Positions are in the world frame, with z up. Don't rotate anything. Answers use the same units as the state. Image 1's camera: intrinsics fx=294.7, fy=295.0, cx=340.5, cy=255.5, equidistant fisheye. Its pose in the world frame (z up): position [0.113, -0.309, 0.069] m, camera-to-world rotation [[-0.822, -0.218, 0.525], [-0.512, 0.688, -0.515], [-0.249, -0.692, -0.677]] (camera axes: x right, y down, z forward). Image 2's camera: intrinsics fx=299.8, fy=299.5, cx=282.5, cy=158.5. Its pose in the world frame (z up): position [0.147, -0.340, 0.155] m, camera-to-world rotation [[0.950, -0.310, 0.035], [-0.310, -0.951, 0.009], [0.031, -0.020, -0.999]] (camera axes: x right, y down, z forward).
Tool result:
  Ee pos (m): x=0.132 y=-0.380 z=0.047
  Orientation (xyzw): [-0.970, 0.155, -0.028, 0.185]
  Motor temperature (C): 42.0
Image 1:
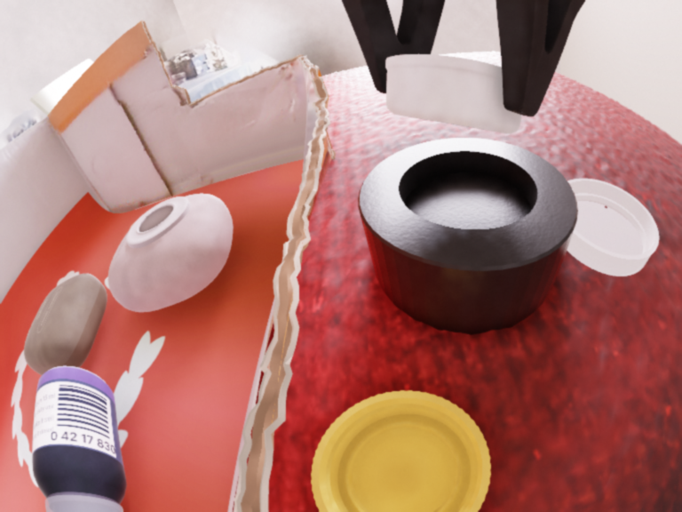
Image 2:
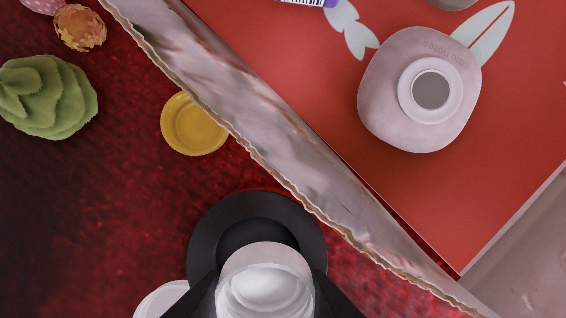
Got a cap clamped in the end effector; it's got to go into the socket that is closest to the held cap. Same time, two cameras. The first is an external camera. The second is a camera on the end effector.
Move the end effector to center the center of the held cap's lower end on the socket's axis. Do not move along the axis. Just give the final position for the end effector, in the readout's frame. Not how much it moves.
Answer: x=0.128 y=-0.378 z=0.047
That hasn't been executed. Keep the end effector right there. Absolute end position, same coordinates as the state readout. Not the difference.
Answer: x=0.132 y=-0.380 z=0.047
